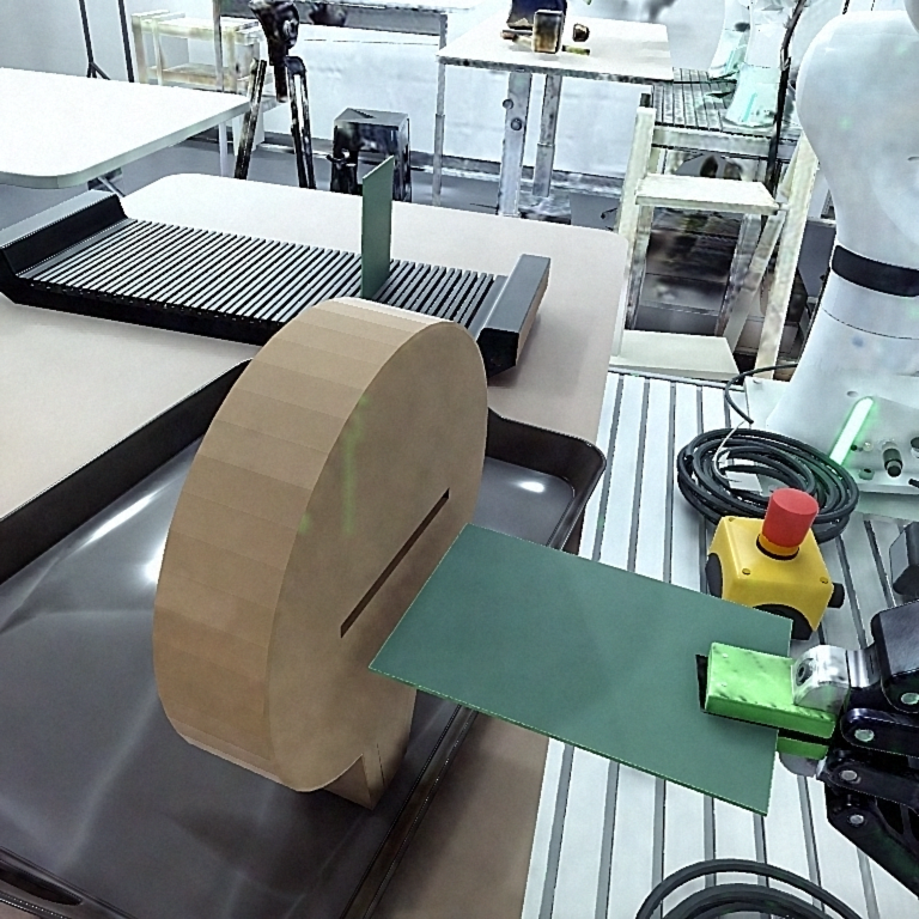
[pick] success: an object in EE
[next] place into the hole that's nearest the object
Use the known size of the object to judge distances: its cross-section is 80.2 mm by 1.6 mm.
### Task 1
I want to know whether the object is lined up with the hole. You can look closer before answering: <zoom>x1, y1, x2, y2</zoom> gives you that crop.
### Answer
<zoom>180, 389, 710, 919</zoom>
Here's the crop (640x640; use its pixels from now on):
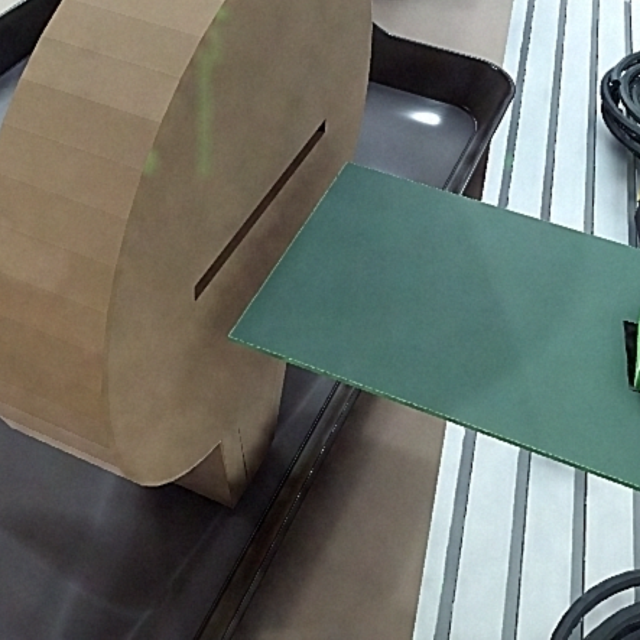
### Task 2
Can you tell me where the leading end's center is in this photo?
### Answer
(293, 241)
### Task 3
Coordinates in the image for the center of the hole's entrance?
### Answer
(267, 200)
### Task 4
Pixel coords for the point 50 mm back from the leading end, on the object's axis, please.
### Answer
(460, 296)
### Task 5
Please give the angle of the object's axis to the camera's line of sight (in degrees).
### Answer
73°
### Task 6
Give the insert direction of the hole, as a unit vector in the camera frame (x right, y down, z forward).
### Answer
[-0.92, -0.27, 0.29]
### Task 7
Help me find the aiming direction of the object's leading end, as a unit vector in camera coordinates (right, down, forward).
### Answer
[-0.92, -0.25, 0.30]
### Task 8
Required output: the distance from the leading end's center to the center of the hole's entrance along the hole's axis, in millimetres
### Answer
11 mm
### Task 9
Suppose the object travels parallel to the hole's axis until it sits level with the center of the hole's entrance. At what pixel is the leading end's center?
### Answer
(259, 229)
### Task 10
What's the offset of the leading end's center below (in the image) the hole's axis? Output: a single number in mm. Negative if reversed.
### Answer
+9
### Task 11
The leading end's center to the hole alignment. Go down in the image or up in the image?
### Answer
Up
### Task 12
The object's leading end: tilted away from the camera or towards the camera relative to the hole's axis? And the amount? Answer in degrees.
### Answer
Away, 1°
